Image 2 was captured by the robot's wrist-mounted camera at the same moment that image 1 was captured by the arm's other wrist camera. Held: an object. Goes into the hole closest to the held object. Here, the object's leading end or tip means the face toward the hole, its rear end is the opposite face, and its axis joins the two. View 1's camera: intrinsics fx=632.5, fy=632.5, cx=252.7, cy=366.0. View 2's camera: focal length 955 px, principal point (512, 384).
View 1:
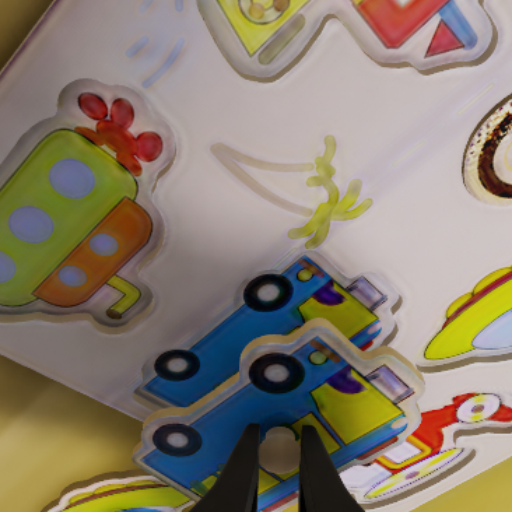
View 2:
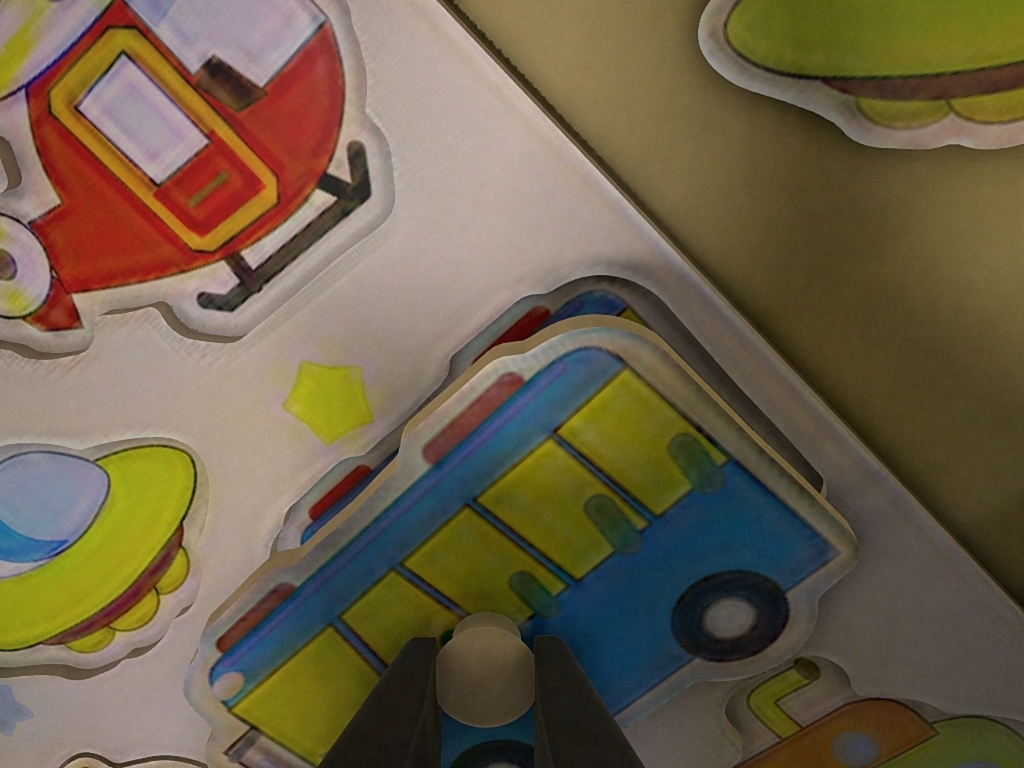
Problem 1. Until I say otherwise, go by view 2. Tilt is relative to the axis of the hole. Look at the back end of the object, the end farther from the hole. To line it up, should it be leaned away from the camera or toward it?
Toward it
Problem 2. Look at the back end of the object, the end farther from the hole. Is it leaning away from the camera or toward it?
Away
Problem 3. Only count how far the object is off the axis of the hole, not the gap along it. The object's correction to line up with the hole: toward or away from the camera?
Away
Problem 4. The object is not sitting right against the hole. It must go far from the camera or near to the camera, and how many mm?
Far from the camera, by 3.2 mm.
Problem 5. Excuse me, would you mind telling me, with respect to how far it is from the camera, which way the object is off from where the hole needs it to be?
Too near the camera
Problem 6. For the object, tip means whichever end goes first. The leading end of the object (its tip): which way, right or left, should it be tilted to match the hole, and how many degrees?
Right, 10.6°
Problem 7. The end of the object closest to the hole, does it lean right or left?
It leans left.
